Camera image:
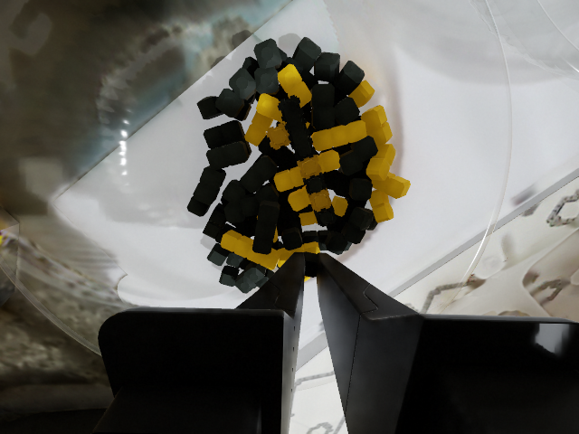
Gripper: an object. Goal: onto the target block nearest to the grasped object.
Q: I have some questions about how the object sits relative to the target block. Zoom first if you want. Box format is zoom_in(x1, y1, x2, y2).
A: zoom_in(270, 170, 390, 290)
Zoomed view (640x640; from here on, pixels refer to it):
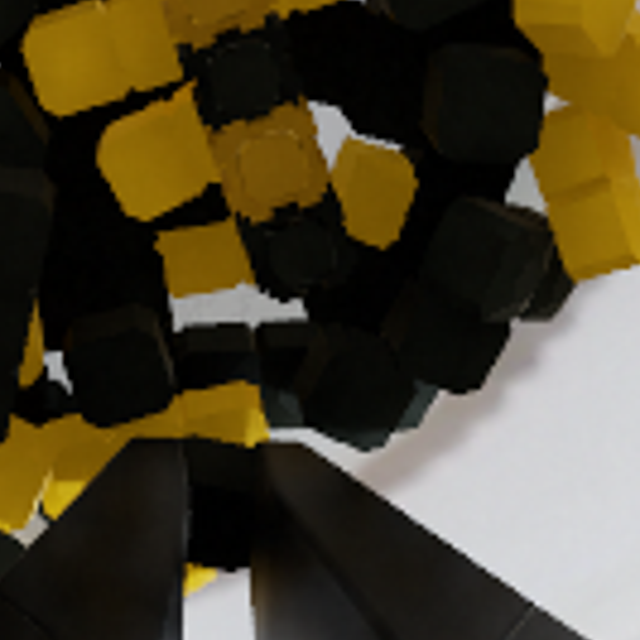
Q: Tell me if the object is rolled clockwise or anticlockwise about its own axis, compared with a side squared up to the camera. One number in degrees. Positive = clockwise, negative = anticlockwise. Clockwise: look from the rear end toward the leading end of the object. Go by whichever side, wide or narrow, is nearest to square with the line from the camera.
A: 21
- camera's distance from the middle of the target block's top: 12.0 cm
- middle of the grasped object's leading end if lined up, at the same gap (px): (156, 489)
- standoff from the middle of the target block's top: 3.3 mm
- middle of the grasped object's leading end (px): (209, 479)
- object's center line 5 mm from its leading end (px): (213, 517)
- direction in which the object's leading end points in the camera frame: [0.01, -0.48, 0.88]
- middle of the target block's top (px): (154, 470)
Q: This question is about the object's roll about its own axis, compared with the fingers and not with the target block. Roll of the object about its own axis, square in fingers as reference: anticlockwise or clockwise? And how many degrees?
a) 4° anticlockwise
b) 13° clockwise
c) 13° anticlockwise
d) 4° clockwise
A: b
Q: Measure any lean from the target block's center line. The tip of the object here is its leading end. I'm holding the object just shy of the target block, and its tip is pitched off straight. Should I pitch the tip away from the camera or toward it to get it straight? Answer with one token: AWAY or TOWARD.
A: AWAY
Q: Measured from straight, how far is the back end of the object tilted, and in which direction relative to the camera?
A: 8°, away from the camera
